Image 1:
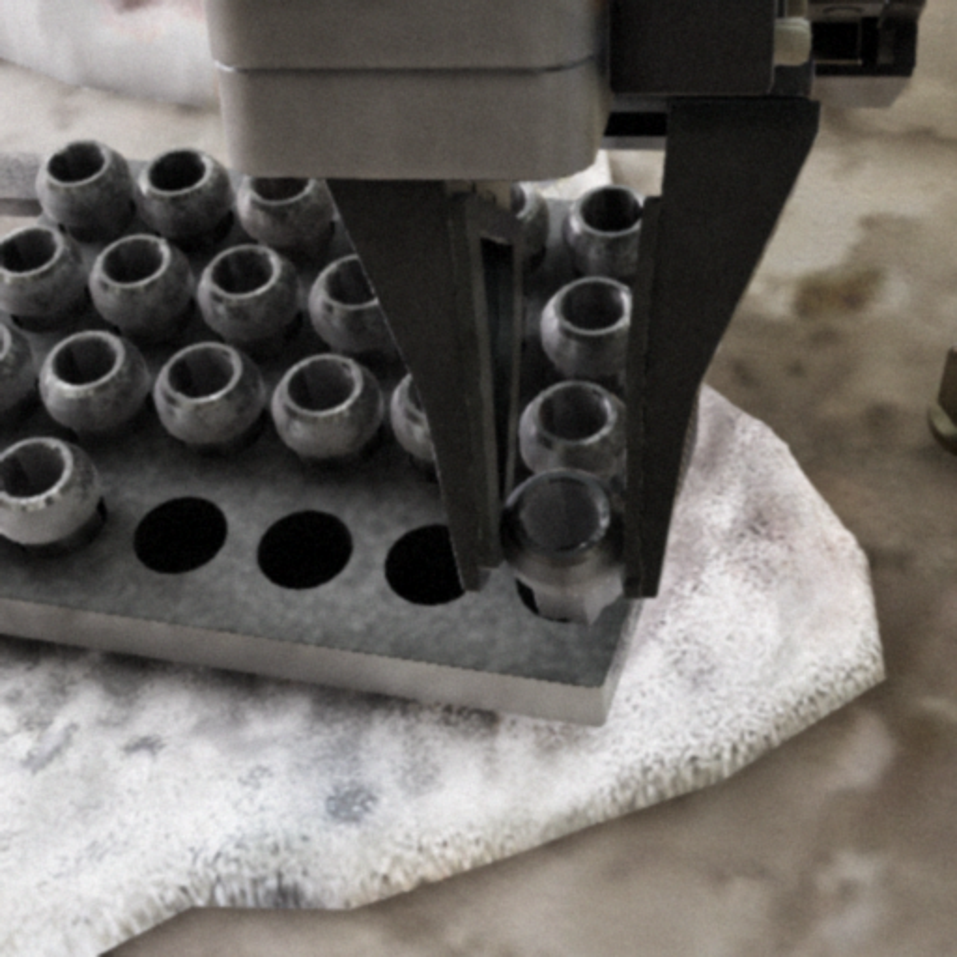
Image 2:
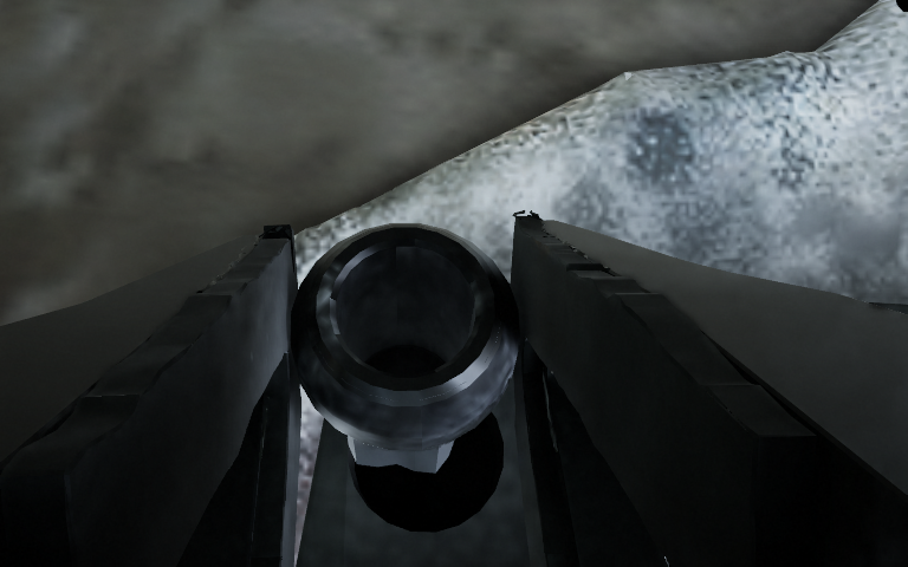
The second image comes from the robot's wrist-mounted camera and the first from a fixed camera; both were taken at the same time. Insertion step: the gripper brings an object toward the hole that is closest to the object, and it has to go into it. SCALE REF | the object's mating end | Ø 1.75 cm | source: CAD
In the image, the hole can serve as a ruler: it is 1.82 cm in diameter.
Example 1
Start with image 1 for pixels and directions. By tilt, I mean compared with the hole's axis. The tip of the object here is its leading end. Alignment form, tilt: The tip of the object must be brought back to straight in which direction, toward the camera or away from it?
The tip must be brought back 10° toward the camera.
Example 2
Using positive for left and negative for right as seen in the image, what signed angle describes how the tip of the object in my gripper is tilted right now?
-3°
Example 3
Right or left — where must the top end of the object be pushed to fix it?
It must be pushed to the right.
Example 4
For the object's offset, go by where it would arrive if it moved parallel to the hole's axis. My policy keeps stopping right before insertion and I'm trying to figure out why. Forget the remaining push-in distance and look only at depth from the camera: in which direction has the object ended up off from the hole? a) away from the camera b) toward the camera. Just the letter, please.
b
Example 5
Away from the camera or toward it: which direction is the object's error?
Toward the camera.
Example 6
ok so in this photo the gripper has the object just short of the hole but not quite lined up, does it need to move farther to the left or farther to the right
farther to the left
